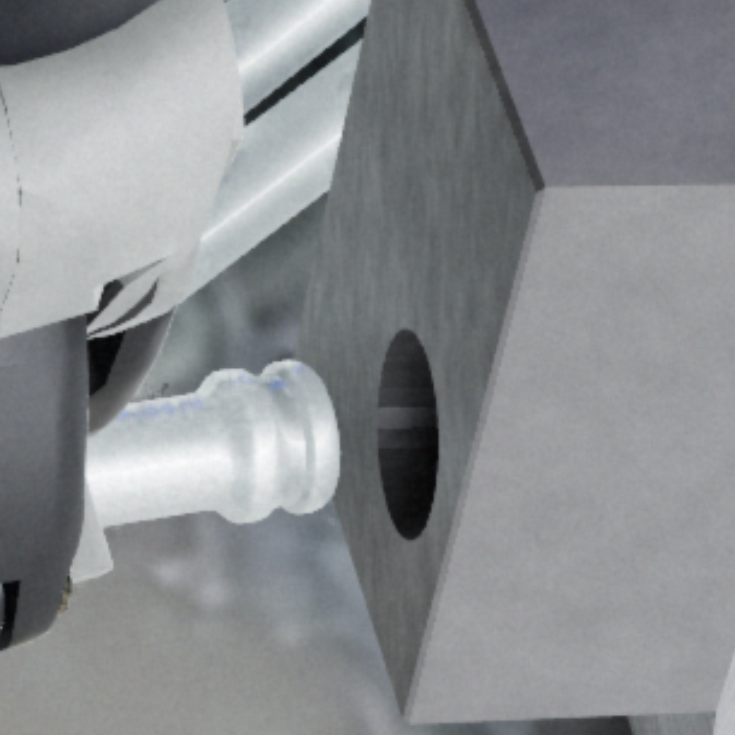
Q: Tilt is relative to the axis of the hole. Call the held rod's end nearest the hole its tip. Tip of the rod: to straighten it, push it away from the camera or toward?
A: Toward

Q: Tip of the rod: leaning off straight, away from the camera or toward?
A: Away

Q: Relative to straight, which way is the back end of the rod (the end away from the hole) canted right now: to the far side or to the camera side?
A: Camera side

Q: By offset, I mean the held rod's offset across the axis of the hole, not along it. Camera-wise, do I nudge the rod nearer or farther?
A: nearer

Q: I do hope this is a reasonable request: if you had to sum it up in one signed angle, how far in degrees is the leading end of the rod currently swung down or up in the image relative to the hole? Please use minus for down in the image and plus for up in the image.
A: +7°

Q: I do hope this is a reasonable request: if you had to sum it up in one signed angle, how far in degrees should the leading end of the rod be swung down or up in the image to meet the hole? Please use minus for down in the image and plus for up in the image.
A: -7°

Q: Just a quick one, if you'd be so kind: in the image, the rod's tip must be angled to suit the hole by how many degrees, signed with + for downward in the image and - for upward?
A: +7°
